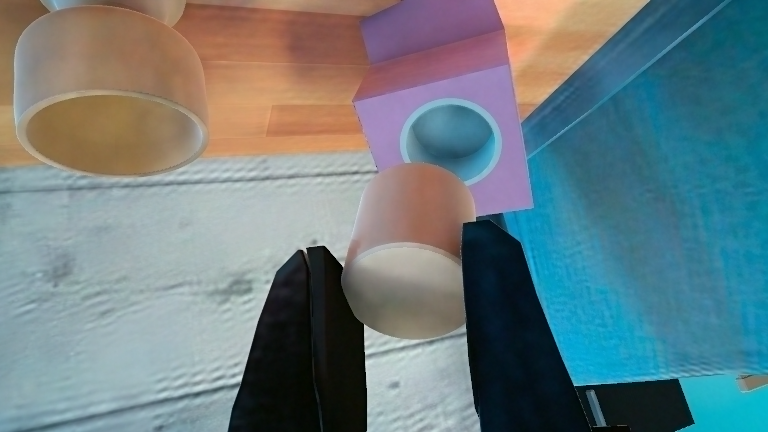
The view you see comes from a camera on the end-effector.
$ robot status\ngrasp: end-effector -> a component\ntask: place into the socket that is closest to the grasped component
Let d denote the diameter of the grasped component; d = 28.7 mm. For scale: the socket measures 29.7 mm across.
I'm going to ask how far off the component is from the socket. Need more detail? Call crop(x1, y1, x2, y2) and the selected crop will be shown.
crop(260, 10, 620, 370)
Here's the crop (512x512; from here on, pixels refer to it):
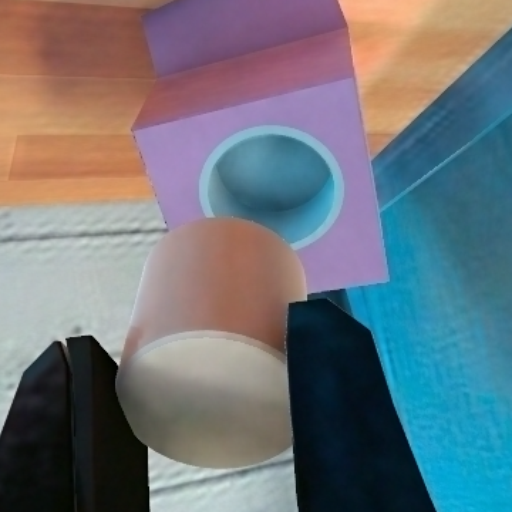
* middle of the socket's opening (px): [270, 193]
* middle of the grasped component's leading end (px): [223, 286]
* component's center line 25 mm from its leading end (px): [213, 388]
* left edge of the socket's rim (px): [207, 185]
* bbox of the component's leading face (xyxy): [142, 216, 305, 347]
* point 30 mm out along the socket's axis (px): [262, 265]
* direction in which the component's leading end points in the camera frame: [0.11, -0.61, 0.79]
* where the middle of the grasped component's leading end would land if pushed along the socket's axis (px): [244, 166]
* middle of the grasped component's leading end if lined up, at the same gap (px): [256, 318]
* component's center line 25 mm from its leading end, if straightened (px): [204, 387]

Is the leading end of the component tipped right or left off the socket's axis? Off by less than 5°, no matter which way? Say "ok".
ok

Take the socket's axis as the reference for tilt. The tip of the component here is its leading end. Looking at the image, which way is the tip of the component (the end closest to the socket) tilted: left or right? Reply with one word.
left

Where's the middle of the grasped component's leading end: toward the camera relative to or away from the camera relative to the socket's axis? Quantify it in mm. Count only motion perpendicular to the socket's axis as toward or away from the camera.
toward, 6.1 mm
